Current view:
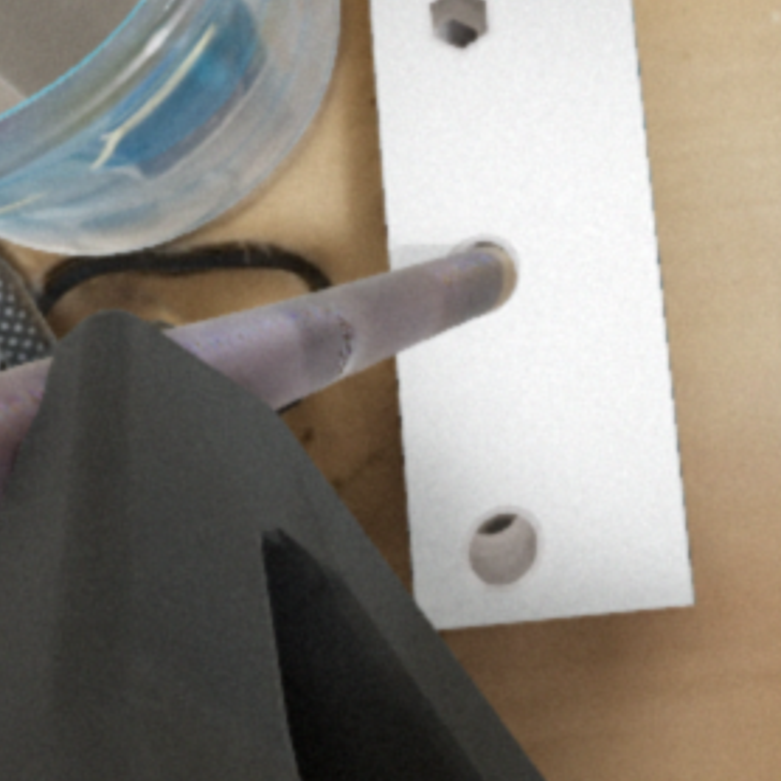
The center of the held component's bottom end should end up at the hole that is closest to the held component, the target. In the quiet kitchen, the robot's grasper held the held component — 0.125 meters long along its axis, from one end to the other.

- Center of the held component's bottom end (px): (487, 279)
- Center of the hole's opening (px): (480, 275)
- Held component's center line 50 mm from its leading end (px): (358, 325)
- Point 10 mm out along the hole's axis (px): (483, 278)
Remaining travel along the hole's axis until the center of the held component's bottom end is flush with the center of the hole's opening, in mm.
Hard to tell when looking along the axis: roughly 1 to 22 mm. A side view would help.
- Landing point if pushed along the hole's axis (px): (481, 274)
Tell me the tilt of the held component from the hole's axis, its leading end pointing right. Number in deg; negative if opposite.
15.1
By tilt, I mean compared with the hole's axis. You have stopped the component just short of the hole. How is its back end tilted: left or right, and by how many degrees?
Left, 15.1°
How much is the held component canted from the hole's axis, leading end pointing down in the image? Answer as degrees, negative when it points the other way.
-2.6
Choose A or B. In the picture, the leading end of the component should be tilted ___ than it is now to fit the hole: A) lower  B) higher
A
